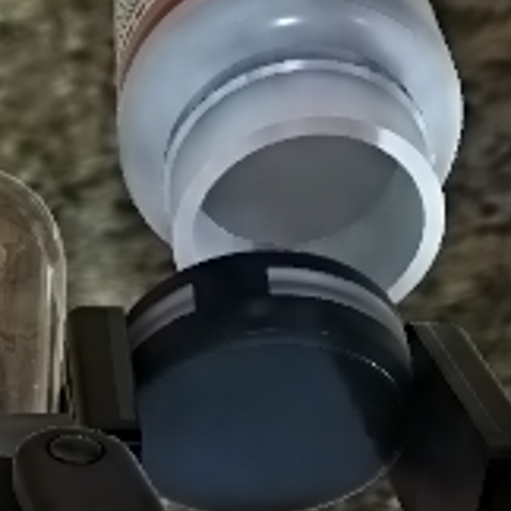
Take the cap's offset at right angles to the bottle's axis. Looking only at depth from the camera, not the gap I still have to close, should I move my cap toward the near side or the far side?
Toward the near side.
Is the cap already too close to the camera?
No
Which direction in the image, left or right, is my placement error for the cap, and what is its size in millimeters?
Left, 9.3 mm
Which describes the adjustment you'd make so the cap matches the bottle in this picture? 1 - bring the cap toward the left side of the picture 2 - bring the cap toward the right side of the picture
2
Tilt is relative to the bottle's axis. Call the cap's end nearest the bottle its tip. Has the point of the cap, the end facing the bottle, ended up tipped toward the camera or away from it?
Toward the camera
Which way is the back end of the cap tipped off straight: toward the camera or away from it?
The back end is tipped away from the camera.
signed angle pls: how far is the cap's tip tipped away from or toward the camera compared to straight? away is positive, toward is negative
-7°
